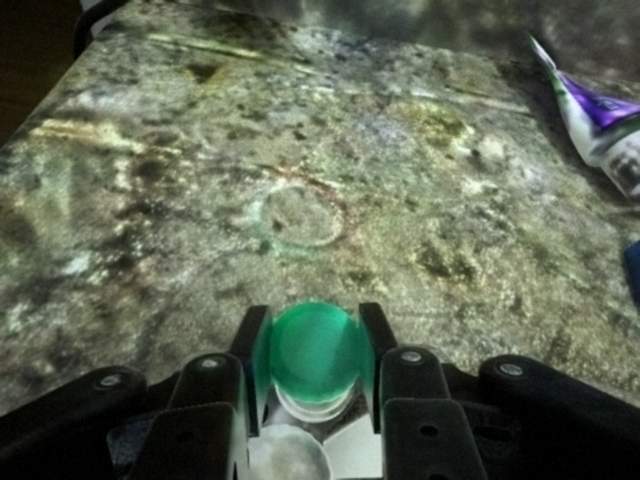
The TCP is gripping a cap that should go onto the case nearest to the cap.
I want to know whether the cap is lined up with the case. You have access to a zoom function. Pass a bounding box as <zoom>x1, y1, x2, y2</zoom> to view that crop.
<zoom>200, 260, 400, 460</zoom>
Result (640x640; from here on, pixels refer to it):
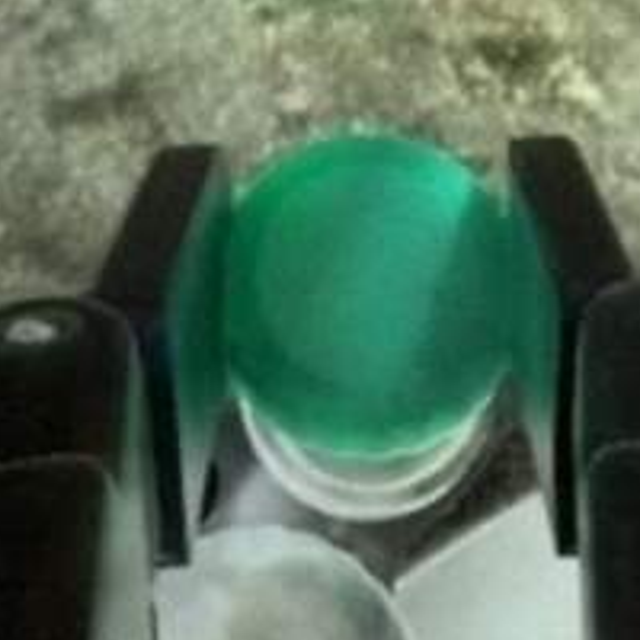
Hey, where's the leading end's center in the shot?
(366, 298)
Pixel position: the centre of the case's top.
(373, 366)
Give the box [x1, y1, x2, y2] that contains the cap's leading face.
[210, 151, 520, 464]
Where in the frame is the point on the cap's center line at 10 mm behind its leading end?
(367, 271)
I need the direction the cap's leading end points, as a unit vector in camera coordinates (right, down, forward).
[-0.02, 0.51, 0.86]
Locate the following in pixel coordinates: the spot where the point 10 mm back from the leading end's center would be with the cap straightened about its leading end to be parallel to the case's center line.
(377, 264)
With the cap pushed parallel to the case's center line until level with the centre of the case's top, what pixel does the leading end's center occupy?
(362, 311)
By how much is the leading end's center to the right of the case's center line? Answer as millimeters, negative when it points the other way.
-2.9
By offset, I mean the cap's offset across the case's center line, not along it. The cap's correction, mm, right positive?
2.9 mm
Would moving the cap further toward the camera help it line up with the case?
Yes
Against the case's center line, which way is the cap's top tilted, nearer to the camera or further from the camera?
nearer
